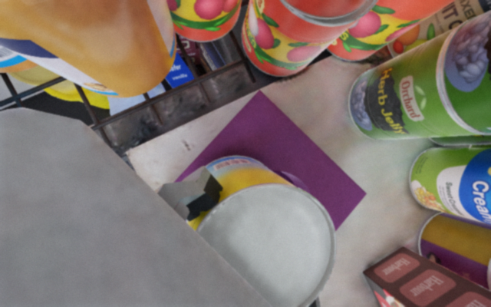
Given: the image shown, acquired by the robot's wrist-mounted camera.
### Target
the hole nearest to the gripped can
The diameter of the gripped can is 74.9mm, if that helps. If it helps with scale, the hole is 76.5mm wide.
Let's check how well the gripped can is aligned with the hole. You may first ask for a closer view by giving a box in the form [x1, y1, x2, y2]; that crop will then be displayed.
[60, 17, 350, 307]
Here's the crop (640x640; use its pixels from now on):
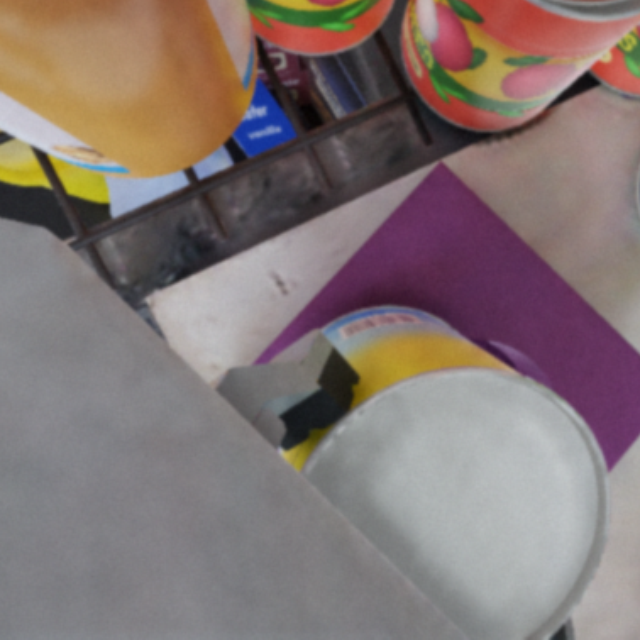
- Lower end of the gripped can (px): [385, 410]
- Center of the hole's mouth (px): [471, 438]
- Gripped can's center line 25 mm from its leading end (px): [401, 438]
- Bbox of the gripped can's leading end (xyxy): [275, 305, 485, 509]
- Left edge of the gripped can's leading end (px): [275, 418]
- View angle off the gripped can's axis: 23 degrees
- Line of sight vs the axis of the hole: 20 degrees
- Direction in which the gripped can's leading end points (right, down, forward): [-0.24, -0.16, 0.96]
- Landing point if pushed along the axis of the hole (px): [382, 403]

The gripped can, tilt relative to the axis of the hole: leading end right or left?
Left

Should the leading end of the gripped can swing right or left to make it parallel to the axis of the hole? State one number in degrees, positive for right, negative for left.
6

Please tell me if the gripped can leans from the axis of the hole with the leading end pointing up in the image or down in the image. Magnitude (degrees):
9 degrees up

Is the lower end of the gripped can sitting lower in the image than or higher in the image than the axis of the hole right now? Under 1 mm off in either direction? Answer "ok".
Higher

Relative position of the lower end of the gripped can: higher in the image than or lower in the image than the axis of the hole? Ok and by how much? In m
0.0145 m higher
